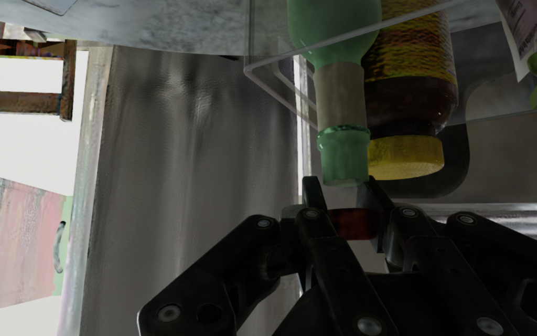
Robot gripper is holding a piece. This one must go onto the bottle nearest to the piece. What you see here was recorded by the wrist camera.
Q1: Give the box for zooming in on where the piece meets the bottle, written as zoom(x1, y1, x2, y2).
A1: zoom(280, 170, 380, 270)
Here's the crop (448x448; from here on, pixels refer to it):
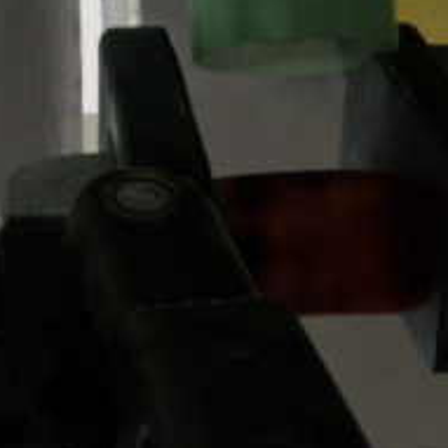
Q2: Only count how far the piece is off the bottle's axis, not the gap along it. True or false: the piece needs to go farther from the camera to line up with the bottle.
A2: True
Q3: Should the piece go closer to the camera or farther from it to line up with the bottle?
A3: Farther
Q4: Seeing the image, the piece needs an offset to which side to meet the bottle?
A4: The right
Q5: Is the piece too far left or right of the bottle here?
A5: left
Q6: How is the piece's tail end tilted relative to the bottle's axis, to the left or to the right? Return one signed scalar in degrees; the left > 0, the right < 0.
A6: -1
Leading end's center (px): [281, 183]
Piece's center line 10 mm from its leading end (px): [289, 283]
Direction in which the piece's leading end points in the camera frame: [-0.03, -0.97, 0.23]
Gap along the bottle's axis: 13.6 mm
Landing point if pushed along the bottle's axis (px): [273, 51]
